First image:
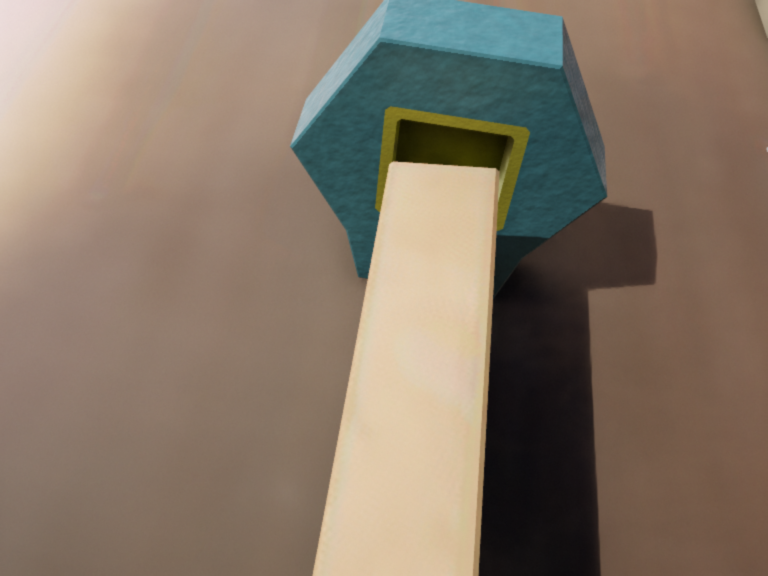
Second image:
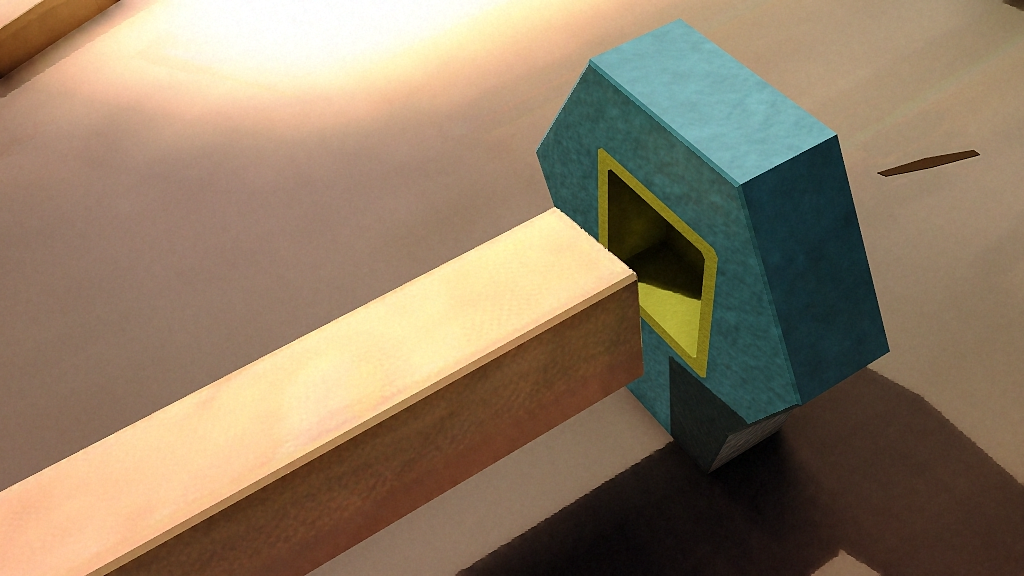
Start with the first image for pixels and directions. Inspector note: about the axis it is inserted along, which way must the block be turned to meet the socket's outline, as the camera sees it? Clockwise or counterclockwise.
clockwise
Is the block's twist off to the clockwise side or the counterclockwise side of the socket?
counterclockwise
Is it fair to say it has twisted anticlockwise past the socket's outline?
Yes
